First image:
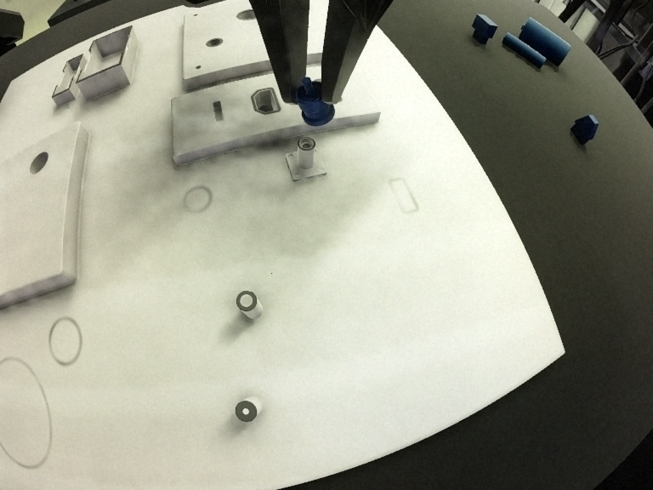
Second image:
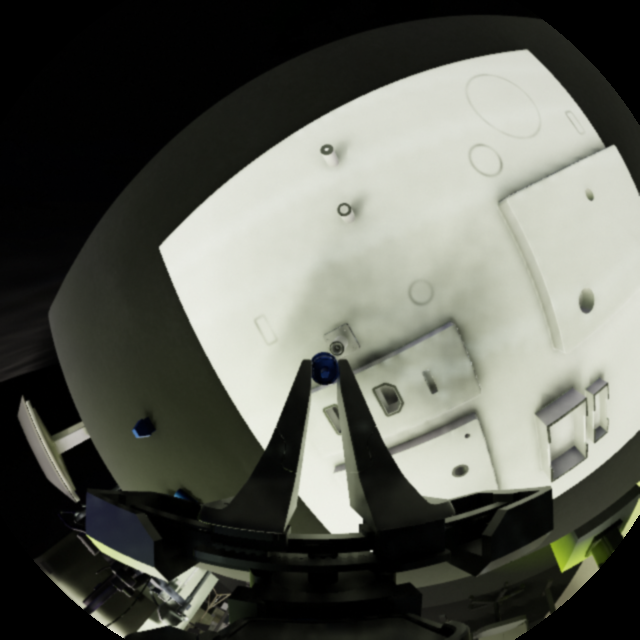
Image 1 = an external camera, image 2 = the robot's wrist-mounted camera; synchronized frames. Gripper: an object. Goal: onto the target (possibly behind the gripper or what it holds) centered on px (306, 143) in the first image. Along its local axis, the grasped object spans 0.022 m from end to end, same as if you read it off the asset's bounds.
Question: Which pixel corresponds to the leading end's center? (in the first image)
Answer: [319, 114]
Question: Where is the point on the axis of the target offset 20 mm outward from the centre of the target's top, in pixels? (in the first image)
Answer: [307, 112]
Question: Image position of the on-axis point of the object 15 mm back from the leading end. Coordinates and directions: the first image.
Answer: [310, 91]
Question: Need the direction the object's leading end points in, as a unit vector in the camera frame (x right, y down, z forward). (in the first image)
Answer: [0.21, 0.28, 0.94]
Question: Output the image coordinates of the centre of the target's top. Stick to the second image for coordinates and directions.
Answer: [336, 348]
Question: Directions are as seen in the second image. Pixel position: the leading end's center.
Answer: [323, 365]
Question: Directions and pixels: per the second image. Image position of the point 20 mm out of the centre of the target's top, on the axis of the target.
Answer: [329, 359]
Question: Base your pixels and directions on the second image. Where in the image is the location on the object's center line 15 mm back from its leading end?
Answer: [324, 371]
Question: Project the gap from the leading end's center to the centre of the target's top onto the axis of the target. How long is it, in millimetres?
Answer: 15.1 mm
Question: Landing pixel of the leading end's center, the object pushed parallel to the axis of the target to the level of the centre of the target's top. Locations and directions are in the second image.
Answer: [329, 357]
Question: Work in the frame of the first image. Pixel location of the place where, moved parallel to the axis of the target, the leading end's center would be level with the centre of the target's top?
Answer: [317, 136]
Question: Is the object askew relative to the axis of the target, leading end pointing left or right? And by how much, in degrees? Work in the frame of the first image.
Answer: 16° right
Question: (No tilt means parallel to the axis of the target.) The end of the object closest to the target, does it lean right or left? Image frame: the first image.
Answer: It leans right.
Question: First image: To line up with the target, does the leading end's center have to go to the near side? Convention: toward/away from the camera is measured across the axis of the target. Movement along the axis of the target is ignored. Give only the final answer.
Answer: yes
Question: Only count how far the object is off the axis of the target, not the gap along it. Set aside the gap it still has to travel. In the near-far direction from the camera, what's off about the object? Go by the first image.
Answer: It's too far from the camera.
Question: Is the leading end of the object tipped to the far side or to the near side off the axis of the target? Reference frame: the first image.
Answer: far side
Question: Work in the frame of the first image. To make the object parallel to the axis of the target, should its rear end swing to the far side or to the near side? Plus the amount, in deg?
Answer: 6° to the far side
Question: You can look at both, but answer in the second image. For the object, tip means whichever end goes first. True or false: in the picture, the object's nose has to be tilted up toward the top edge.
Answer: True
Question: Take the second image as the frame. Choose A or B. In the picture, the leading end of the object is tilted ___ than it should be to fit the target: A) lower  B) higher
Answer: A
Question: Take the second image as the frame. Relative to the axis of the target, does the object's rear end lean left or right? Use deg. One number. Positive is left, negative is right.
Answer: -15
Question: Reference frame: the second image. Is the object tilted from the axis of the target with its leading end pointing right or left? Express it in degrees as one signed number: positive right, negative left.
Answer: -15
